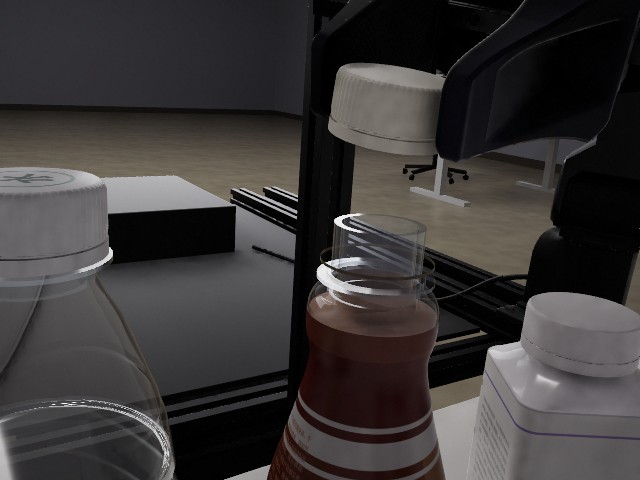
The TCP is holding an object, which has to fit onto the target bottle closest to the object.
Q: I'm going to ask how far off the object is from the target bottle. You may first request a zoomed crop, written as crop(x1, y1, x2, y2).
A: crop(260, 10, 550, 300)
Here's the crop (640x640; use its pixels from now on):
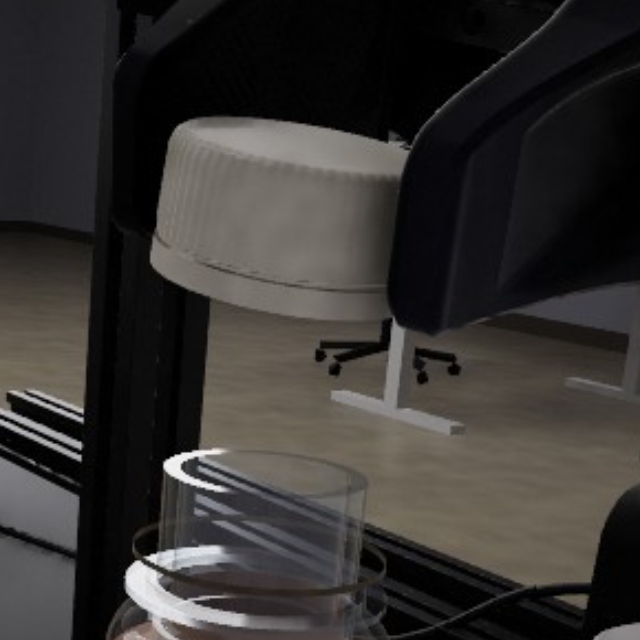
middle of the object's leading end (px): [281, 278]
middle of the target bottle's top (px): [265, 472]
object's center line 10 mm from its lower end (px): [297, 194]
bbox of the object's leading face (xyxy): [150, 241, 412, 321]
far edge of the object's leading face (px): [285, 248]
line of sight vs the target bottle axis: 77°
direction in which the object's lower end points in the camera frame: [-0.14, 0.90, 0.41]
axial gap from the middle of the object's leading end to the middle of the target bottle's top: 23.9 mm
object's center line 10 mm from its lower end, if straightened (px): [288, 192]
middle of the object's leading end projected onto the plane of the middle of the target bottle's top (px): [263, 472]
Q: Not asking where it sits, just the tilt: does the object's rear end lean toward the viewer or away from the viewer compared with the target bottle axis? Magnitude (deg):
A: 9° toward
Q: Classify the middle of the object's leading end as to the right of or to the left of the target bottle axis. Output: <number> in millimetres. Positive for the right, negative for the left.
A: -0.2
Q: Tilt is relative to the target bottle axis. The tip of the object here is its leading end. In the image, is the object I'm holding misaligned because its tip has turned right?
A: No
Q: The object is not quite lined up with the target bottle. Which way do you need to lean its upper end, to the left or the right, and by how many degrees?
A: To the left, 6°
